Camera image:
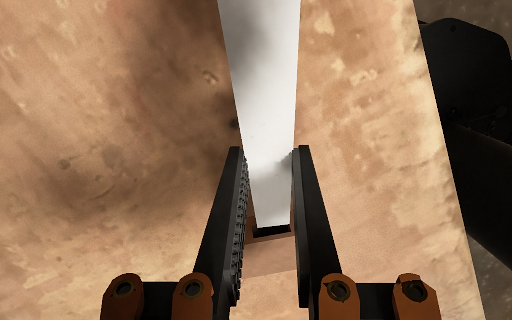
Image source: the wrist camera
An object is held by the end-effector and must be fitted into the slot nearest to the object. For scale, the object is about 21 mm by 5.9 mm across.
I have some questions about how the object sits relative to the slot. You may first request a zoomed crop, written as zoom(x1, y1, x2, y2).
zoom(190, 100, 360, 270)
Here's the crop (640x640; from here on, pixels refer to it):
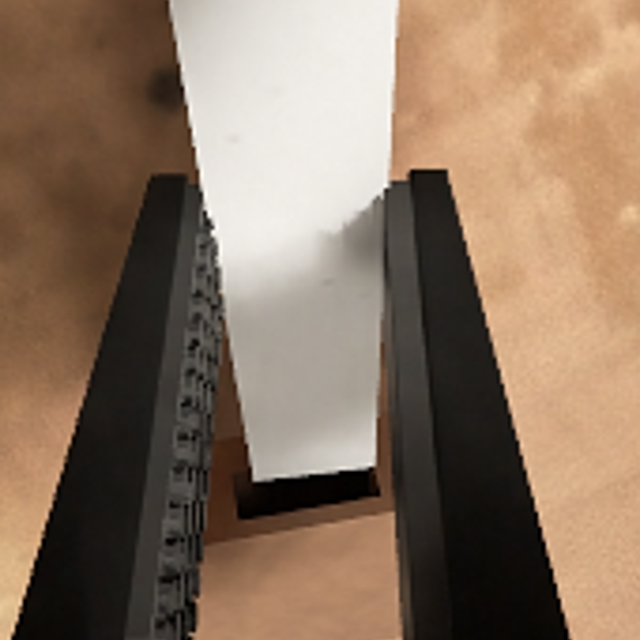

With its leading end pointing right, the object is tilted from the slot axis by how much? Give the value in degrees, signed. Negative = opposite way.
0

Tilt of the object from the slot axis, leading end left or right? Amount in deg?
0°

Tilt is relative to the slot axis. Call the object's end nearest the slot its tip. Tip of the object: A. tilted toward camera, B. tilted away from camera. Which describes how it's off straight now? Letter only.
B

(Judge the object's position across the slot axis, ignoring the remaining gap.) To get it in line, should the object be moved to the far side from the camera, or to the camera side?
To the camera side, 2.7 mm.

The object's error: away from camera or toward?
Away from the camera.

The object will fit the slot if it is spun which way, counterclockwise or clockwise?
counterclockwise

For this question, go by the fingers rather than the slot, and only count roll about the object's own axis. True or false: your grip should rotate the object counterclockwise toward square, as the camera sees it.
False

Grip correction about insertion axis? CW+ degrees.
+7°
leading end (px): [312, 458]
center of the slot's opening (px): [305, 484]
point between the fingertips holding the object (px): [300, 256]
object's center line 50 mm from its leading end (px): [303, 327]
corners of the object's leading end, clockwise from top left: [250, 449], [369, 435], [374, 466], [254, 481]
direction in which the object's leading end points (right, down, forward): [0.07, 0.52, 0.85]
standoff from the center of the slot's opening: 3.9 mm
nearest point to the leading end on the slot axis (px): [303, 472]
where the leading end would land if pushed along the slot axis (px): [313, 470]
